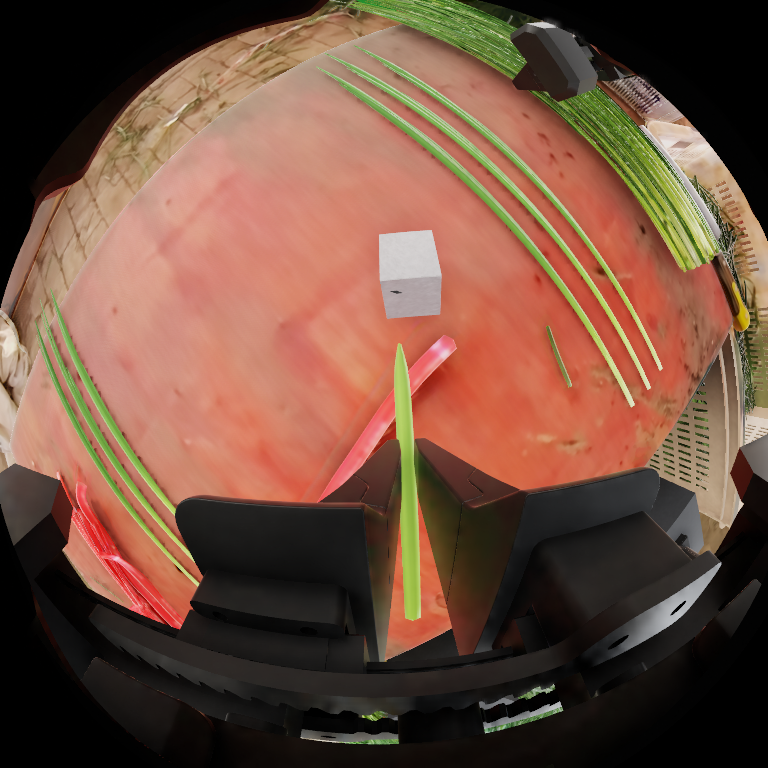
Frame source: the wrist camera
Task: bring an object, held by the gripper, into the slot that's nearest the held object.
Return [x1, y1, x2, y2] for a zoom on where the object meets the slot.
[310, 250, 490, 430]
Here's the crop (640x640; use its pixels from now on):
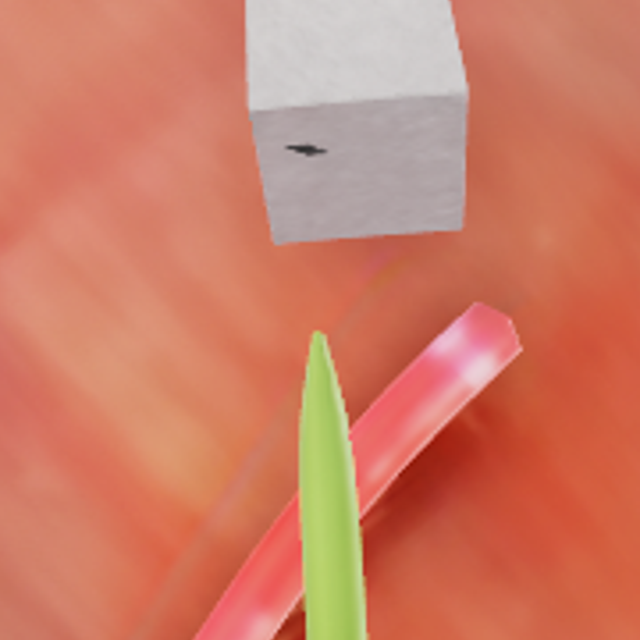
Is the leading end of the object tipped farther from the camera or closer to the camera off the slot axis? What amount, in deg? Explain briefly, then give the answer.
Leading end at (318, 331)
30 mm back along its center line: (332, 554)
If it were straight, that would be at (329, 555)
The difference has a component of 0.8 px closer to the camera
At about 3.49 px/mm, that's 0.8 / 3.49 = 0.2 mm
Its tail end leans asin(0.2 / 30) = 0° that way
Answer: 0°
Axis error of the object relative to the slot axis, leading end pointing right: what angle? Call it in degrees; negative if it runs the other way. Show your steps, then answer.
Leading end at (318, 331)
30 mm back along its center line: (332, 554)
If it were straight, that would be at (329, 555)
The difference has a component of 2.4 px right
At about 9.02 px/mm, that's 2.4 / 9.02 = 0.3 mm
Its tail end leans asin(0.3 / 30) = 1° that way, so its leading end points left
Answer: -1
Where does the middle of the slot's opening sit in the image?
(308, 149)
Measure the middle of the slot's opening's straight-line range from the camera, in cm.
15.3 cm
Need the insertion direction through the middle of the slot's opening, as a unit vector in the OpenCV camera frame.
[-0.02, -0.89, 0.45]
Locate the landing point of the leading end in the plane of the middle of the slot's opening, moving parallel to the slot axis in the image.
(308, 160)
